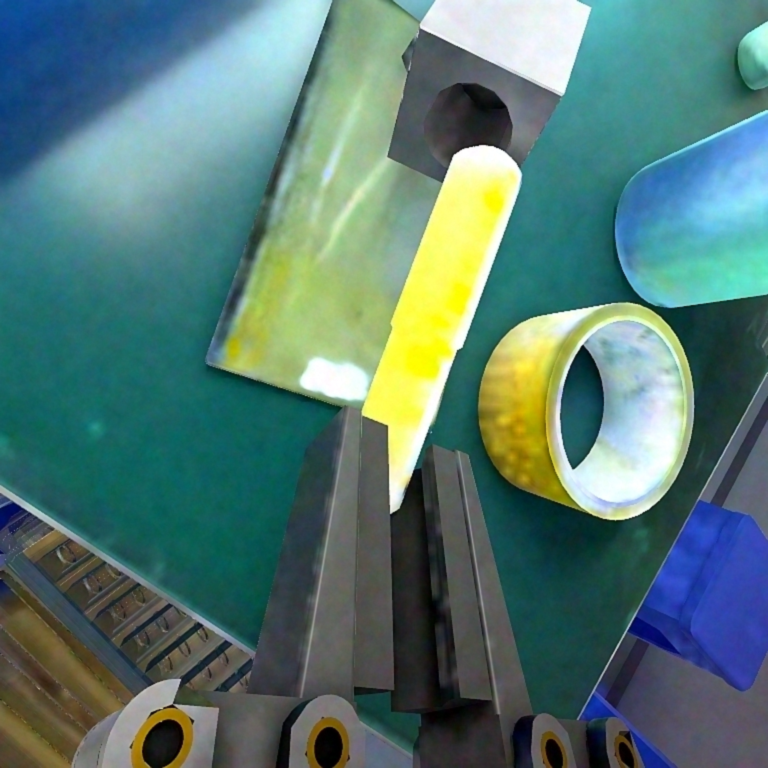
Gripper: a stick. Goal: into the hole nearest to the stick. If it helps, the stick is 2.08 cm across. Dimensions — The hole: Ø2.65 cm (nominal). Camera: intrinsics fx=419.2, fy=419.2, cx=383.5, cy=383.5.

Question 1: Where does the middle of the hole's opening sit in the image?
[466, 132]
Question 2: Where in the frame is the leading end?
[489, 163]
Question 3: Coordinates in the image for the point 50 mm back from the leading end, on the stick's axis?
[429, 325]
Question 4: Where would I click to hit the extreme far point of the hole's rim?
[451, 171]
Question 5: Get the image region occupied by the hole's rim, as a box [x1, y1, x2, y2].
[423, 83, 512, 174]
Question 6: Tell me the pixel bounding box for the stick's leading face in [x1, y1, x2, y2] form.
[459, 140, 520, 183]
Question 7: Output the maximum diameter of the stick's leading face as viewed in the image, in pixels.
62 px
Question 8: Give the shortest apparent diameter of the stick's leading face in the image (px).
39 px
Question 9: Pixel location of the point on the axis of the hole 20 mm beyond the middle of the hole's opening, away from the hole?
[447, 174]
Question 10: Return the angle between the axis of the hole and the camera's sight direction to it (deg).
33°
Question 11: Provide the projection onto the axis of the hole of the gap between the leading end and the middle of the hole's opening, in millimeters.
9 mm
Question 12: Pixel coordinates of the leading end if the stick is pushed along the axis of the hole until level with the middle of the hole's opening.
[496, 144]
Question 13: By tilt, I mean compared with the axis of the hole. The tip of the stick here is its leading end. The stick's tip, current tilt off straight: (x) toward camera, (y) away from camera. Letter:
x
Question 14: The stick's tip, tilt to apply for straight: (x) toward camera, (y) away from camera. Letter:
y
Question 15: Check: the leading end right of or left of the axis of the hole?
right
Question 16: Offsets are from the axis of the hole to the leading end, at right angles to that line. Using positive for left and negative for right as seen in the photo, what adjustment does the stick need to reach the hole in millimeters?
+10 mm
